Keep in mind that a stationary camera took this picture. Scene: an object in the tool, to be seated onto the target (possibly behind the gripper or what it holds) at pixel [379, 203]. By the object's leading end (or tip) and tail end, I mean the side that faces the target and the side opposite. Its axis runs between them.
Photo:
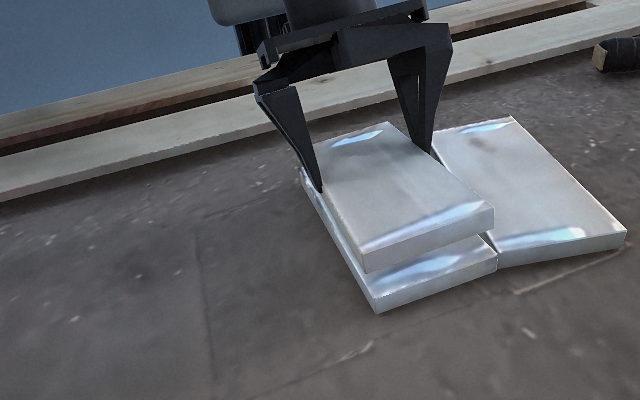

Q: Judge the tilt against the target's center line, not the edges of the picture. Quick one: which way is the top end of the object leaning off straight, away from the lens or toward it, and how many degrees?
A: Away from the lens, 6°
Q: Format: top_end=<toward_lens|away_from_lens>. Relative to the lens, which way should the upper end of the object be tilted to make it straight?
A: top_end=toward_lens
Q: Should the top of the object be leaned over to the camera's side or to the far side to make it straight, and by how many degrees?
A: To the camera's side, 6 degrees.
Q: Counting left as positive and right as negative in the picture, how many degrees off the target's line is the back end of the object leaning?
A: 3°
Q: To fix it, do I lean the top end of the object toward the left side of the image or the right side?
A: Right side
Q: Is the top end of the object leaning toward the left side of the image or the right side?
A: Left side
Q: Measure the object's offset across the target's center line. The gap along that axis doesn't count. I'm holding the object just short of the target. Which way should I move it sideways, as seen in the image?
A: Left.
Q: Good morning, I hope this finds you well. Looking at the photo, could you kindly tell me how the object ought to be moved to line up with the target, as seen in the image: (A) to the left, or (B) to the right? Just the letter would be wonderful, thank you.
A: A
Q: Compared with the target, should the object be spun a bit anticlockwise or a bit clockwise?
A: anticlockwise
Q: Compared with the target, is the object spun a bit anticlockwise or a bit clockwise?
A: clockwise
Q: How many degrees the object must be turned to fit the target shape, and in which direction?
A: 3° counterclockwise
